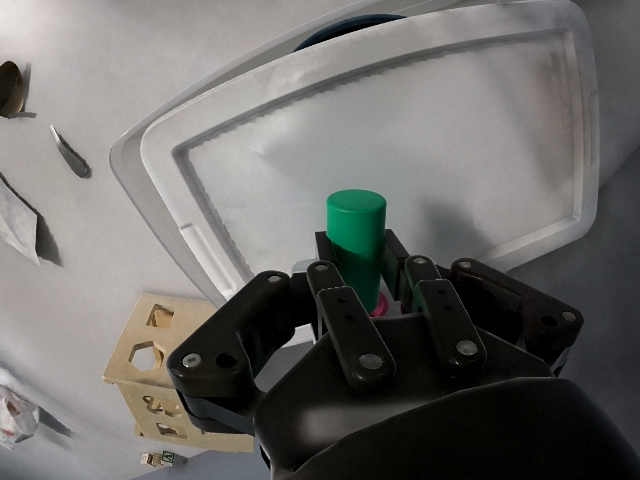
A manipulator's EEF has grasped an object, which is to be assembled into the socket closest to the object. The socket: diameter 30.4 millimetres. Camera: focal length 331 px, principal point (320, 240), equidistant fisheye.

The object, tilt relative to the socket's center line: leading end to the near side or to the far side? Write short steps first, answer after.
Leading end at (352, 301)
50 mm back along its center line: (355, 220)
If it were straight, that would be at (347, 223)
The difference has a component of 2.5 px to the far side
At about 0.99 px/mm, that's 2.5 / 0.99 = 2.5 mm
Its back end leans asin(2.5 / 50) = 3° that way, so its leading end points to the near side
Answer: near side
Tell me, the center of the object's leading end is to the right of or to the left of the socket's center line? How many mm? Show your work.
Leading end at (352, 301), socket at (356, 304)
Gap along the axis ≈ 2.8 mm
Pushed straight in, it lands at (352, 304)
Its miss has a component of 3.8 px left
Scale that way ≈ 1.76 px/mm
Offset = 3.8 / 1.76 = 2.2 mm
Answer: 2.2 mm left
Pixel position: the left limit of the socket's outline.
(330, 306)
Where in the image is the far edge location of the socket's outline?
(355, 287)
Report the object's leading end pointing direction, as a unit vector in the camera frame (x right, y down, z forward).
[0.02, 0.88, 0.48]
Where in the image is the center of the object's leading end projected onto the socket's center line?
(356, 301)
